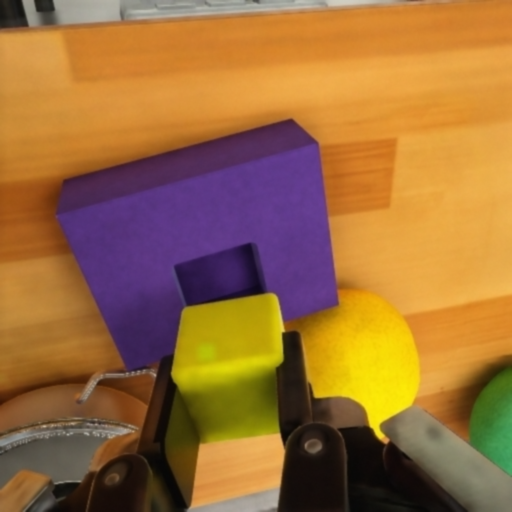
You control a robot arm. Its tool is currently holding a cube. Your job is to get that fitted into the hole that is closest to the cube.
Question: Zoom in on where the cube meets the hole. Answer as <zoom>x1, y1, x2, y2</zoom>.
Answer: <zoom>100, 170, 370, 440</zoom>
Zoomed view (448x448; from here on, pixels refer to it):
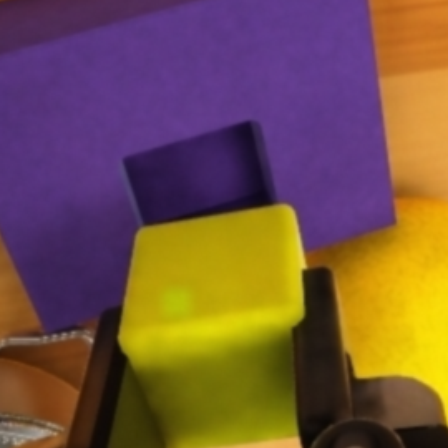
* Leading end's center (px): (229, 271)
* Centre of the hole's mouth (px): (204, 196)
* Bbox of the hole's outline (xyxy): [115, 117, 284, 270]
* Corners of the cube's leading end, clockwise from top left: (135, 223), (291, 197), (316, 315), (173, 337)
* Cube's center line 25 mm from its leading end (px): (227, 371)
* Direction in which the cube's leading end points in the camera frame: [-0.02, -0.52, 0.85]
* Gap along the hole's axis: 25 mm
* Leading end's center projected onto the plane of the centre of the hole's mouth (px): (205, 198)
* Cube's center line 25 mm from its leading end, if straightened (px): (261, 366)
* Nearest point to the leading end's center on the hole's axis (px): (228, 269)
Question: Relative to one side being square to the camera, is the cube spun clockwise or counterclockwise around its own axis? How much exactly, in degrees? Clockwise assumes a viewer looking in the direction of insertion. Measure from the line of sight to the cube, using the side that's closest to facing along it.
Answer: Counterclockwise, 13°
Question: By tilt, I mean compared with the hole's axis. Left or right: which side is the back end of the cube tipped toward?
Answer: Left
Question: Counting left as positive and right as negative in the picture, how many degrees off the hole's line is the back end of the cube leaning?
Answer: 13°
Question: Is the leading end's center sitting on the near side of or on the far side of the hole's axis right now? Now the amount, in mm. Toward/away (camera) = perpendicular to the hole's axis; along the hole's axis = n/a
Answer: 0 mm
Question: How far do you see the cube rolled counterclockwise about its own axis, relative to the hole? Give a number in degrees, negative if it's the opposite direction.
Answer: 0
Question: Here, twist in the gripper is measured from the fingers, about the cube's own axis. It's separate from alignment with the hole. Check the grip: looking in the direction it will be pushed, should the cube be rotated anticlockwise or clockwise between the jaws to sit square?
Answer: It should be rotated anticlockwise between the jaws.
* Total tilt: 13°
